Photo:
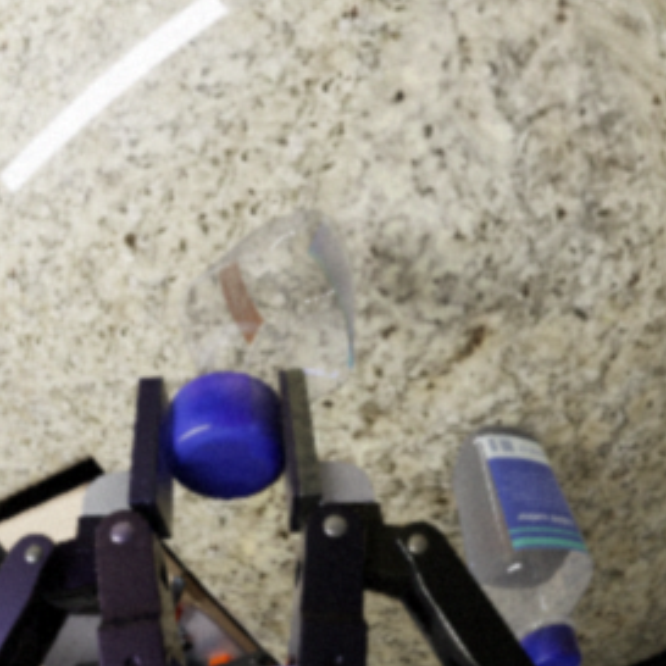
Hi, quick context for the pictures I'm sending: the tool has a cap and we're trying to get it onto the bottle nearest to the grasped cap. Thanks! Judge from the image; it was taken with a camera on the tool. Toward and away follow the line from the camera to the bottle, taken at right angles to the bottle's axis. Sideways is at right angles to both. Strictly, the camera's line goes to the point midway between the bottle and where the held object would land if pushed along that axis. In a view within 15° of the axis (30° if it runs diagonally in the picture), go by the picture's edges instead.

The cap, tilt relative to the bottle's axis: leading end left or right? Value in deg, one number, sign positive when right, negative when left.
-18
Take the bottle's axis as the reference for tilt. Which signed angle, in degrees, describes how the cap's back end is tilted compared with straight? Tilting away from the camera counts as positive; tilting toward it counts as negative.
+7°
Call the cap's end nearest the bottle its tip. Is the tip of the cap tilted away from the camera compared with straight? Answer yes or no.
no
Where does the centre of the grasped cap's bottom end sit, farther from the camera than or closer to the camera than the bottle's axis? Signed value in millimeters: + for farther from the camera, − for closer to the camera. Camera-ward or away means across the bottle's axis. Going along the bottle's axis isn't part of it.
-0.4
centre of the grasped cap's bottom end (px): (226, 414)
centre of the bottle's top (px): (246, 374)
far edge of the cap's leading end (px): (207, 449)
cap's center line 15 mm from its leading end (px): (227, 457)
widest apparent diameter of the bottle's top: 95 px
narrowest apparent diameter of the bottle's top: 83 px
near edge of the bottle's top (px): (265, 334)
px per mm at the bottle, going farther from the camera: 2.8
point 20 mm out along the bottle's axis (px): (231, 405)
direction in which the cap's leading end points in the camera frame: [-0.02, -0.62, 0.78]
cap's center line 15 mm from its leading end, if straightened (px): (211, 445)
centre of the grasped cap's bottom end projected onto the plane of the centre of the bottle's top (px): (246, 373)
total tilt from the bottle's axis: 20 degrees
